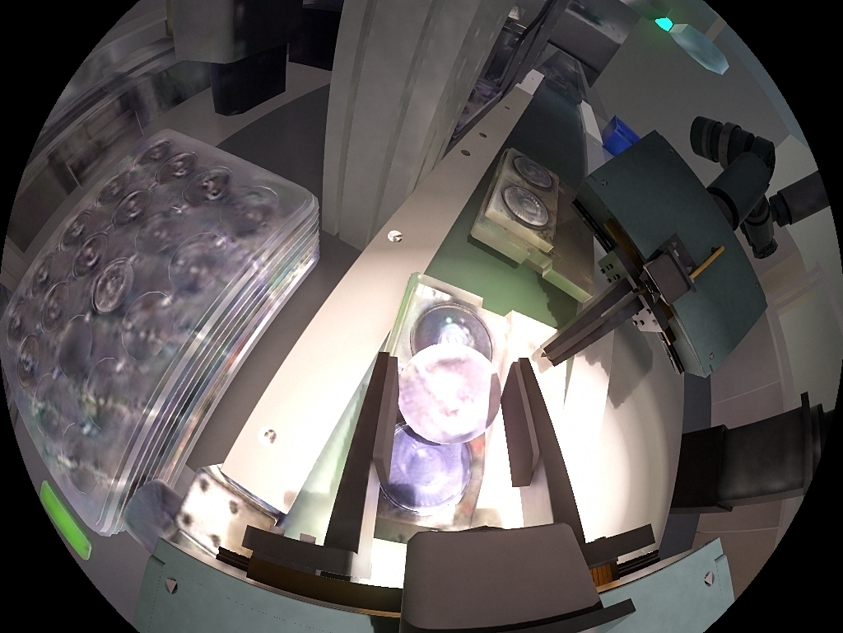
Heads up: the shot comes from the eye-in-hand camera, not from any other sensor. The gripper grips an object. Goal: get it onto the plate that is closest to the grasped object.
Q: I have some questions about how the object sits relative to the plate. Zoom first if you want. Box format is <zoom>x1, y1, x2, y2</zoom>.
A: <zoom>80, 190, 520, 630</zoom>
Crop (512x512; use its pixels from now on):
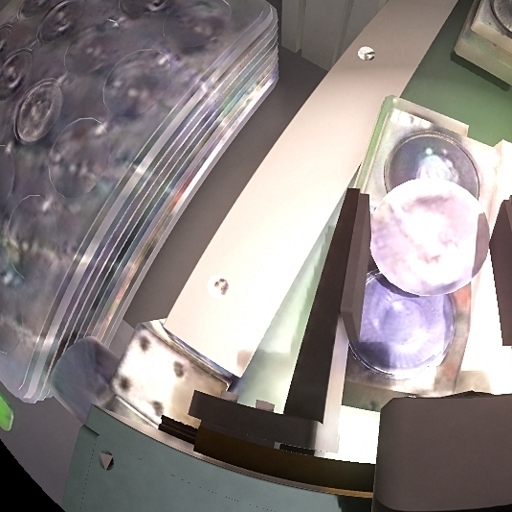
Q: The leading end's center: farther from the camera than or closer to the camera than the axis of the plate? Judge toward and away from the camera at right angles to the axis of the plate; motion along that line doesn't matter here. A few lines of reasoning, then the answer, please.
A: Leading end at [430, 235], plate at [421, 249]
Gap along the axis ≈ 22.6 mm
Pushed straight on, it lands at [411, 243]
Its miss has a component of 7.7 px closer to the camera
Scale that way ≈ 2.18 px/mm
Offset = 7.7 / 2.18 = 3.5 mm
=> closer
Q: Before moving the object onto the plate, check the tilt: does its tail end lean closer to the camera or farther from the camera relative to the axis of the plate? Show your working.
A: Leading end at [430, 235]
10 mm back along its center line: [432, 229]
If it were straight, that would be at [441, 230]
The difference has a component of 6.7 px closer to the camera
At about 2.68 px/mm, that's 6.7 / 2.68 = 2.5 mm
Its tail end leans asin(2.5 / 10) = 14° that way, so its leading end points farther from the camera
=> closer
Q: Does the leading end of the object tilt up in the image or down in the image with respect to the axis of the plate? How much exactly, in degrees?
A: down, 8°
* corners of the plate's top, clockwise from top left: [390, 105], [501, 149], [454, 399], [309, 372]
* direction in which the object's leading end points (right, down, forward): [0.01, 0.44, 0.90]
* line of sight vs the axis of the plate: 21°
